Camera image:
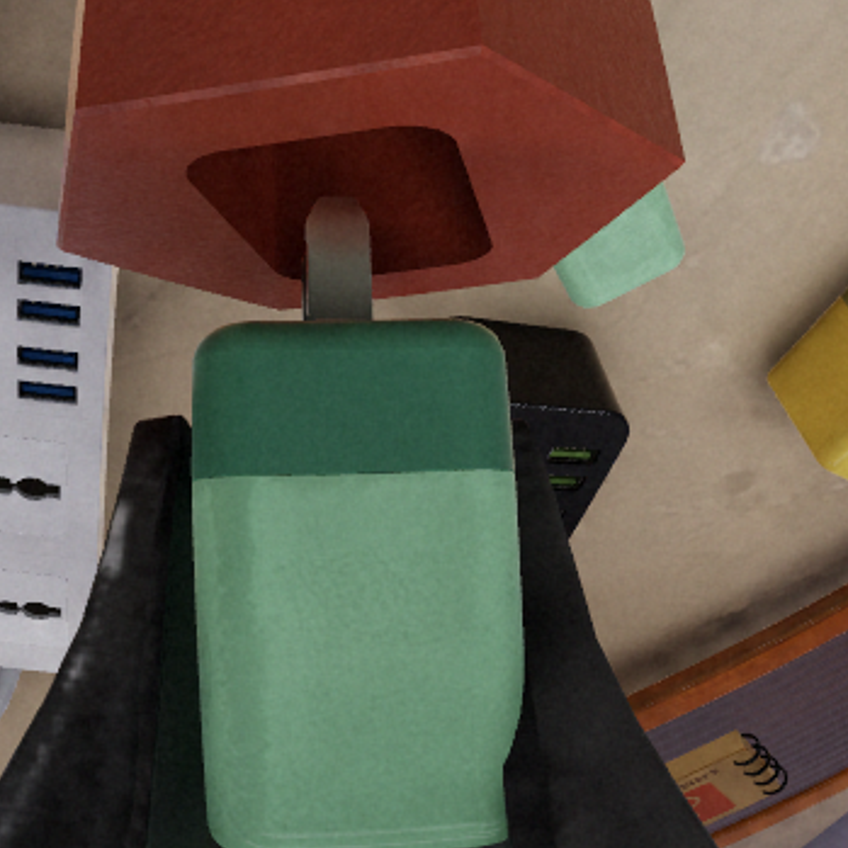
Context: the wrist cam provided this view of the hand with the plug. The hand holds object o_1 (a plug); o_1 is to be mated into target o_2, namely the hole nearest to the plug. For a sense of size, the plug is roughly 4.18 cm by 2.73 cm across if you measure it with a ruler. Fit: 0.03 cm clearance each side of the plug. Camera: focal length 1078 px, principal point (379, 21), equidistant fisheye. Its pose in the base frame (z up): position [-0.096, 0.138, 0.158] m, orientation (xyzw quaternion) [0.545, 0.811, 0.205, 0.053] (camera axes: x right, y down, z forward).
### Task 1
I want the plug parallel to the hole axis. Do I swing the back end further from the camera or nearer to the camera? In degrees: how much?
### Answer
Nearer, 1°
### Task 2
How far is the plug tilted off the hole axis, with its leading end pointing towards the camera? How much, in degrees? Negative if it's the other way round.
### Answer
+1
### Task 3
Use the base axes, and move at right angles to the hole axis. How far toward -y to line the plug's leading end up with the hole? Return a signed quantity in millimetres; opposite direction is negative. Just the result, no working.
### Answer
-4.8
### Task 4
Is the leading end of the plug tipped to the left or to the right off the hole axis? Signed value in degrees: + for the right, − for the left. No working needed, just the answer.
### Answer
+1
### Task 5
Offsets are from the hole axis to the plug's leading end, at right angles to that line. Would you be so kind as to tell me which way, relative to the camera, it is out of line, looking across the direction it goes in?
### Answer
Toward the camera
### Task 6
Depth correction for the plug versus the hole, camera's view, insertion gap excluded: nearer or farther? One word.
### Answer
farther
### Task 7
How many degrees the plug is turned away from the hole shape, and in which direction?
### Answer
18° clockwise
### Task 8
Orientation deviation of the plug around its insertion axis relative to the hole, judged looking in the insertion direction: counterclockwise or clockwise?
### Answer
clockwise
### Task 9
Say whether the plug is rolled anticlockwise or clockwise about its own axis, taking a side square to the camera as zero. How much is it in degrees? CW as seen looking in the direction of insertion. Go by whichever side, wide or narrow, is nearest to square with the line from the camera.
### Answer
Clockwise, 4°
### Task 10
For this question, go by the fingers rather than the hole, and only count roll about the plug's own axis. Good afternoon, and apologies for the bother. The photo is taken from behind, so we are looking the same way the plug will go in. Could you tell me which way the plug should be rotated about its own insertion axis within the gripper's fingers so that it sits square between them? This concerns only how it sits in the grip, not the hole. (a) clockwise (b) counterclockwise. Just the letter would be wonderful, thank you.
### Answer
b
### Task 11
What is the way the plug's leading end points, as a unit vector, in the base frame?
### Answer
[-0.56, -0.17, -0.81]
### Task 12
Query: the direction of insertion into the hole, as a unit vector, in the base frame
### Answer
[-0.54, -0.18, -0.82]
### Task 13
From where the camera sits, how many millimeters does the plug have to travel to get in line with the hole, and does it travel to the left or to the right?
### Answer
2.4 mm, to the right
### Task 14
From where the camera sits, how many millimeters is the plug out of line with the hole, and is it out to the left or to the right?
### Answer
2.4 mm, to the left
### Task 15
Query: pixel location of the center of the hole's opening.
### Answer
(354, 216)
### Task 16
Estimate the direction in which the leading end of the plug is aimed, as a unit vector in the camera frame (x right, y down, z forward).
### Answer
[-0.05, -0.86, 0.52]
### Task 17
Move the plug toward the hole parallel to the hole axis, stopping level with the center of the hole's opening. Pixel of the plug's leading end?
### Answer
(331, 195)
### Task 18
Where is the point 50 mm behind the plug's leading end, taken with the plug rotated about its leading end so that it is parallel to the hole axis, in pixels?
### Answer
(358, 702)
